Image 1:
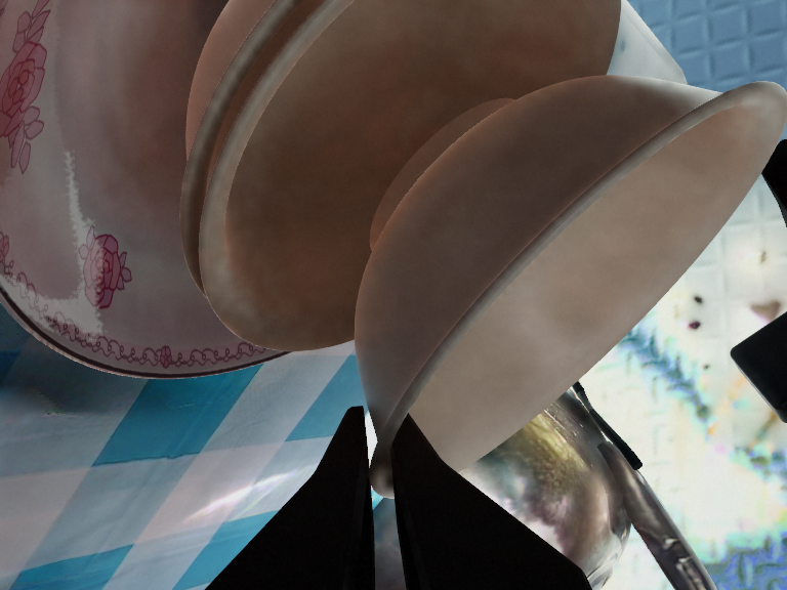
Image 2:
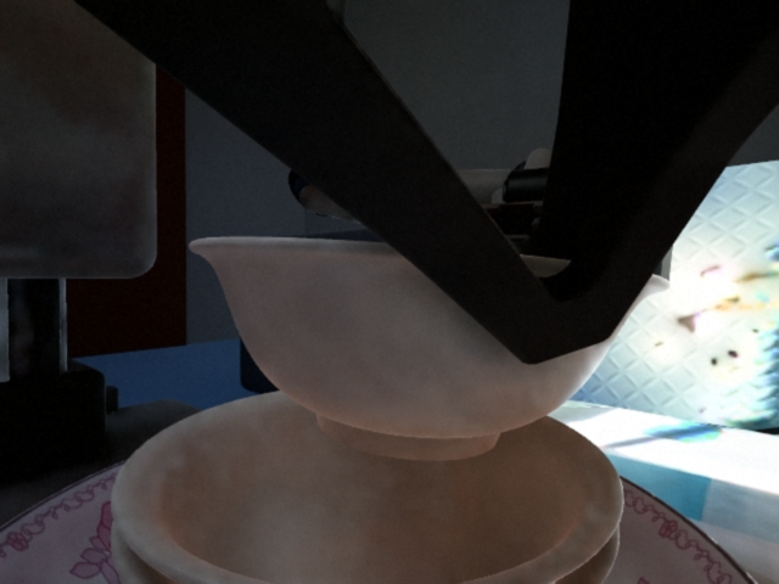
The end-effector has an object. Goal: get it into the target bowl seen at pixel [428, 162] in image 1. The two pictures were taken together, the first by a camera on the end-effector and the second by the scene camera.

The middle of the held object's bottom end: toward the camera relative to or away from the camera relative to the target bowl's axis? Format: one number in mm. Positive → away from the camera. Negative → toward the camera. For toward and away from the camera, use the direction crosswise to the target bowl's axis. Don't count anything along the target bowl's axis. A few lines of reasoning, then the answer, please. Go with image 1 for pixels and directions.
Image 1: leading end at (451, 185), target bowl at (428, 162)
Image 2: leading end at (406, 425), target bowl at (374, 441)
Let g be the gap along the axis, d the offset away from image 1's camera, and s the offset downward in image 1
s ≈ 0.5 mm
In image 1 it looks 7.3 mm out along the axis: 0.86 g + 0.51 d = 7.3
In image 2 it looks 8.7 mm across the axis (right is positive): 0.78 d + 0.63 s = 8.7
Solving: g = 2.1 mm, d = 10.8 mm
Answer: 10.8
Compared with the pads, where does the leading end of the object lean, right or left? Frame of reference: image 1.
Left
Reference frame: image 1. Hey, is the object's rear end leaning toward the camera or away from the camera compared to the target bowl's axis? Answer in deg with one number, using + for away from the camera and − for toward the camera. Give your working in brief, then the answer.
Leading end at (451, 185)
30 mm back along its center line: (541, 272)
If it were straight, that would be at (542, 267)
The difference has a component of 3.5 px away from the camera
At about 1.59 px/mm, that's 3.5 / 1.59 = 2.2 mm
Its rear end leans asin(2.2 / 30) = 4° that way, so its leading end points toward the camera
Answer: 4
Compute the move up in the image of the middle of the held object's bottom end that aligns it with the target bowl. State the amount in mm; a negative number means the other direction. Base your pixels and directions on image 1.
0.5
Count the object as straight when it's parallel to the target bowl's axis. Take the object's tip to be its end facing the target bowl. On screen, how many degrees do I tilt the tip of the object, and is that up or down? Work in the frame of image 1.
2°, down
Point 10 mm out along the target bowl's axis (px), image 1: (458, 189)
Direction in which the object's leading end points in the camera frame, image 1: [-0.63, -0.68, 0.37]
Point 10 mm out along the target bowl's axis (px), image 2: (375, 403)
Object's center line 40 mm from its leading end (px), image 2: (419, 279)
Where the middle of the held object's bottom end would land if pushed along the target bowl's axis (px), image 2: (406, 432)
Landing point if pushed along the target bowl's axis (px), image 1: (445, 179)
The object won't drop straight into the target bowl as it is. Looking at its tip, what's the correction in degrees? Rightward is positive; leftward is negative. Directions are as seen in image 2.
+4°
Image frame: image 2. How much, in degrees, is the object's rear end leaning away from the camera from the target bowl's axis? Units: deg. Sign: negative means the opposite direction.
1
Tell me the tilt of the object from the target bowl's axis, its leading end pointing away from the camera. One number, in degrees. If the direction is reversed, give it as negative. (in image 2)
-1
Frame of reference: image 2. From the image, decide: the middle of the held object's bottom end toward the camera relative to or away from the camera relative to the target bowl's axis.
Away
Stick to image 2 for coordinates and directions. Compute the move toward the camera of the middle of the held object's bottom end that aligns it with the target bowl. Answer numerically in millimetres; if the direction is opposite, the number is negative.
6.6
